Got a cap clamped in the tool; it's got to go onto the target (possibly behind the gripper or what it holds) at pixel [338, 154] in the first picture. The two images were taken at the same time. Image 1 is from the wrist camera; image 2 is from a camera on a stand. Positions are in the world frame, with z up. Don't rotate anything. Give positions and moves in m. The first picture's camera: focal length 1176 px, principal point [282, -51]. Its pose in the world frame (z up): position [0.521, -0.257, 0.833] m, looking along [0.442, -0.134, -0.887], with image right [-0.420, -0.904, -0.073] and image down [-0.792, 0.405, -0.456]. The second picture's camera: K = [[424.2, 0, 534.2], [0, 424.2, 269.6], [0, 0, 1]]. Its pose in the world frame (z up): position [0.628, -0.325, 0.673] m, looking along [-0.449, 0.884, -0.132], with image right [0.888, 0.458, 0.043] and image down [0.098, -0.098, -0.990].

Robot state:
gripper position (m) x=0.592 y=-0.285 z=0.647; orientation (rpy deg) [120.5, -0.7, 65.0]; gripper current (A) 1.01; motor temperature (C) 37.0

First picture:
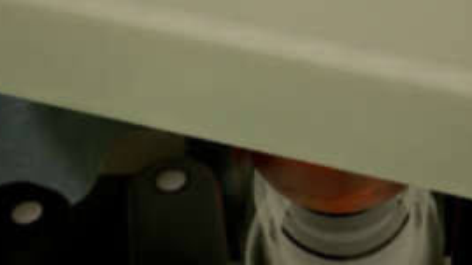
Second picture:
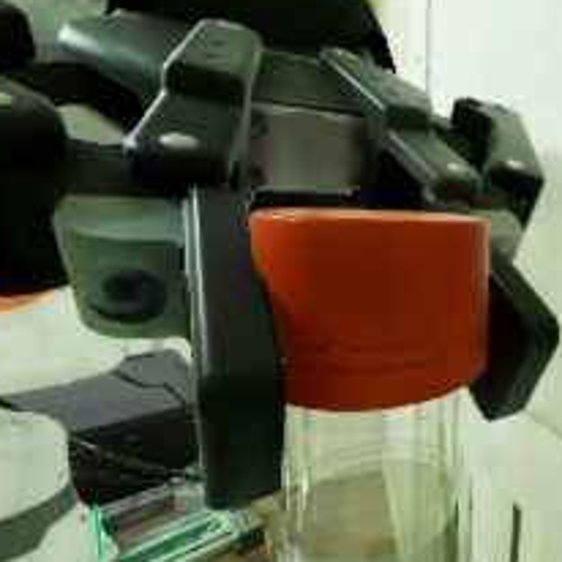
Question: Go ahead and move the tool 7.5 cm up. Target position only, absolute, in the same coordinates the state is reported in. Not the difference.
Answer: x=0.592 y=-0.285 z=0.722

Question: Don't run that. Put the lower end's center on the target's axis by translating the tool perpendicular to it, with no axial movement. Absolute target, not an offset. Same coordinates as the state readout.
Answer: x=0.588 y=-0.283 z=0.647
